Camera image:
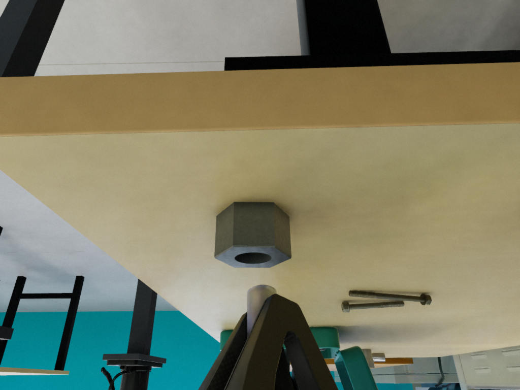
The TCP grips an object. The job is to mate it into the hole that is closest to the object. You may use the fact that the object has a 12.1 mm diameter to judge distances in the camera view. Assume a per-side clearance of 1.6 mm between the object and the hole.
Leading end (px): [261, 291]
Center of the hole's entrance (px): [253, 258]
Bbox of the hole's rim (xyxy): [234, 252, 271, 263]
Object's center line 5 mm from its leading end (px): [262, 302]
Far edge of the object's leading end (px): [261, 299]
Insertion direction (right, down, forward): [-0.01, -0.88, 0.47]
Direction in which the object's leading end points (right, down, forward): [-0.04, -0.70, 0.71]
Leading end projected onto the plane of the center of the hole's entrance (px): [261, 261]

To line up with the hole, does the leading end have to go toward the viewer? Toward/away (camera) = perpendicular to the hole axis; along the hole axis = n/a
Yes

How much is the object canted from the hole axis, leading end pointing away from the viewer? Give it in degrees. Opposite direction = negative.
17

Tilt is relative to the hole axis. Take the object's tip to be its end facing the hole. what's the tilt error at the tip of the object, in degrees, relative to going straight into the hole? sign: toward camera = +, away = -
-17°

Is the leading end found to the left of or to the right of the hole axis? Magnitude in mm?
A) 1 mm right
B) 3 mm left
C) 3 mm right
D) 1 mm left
C

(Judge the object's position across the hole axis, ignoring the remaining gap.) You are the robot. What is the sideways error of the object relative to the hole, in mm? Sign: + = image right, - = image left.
+3 mm
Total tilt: 17°
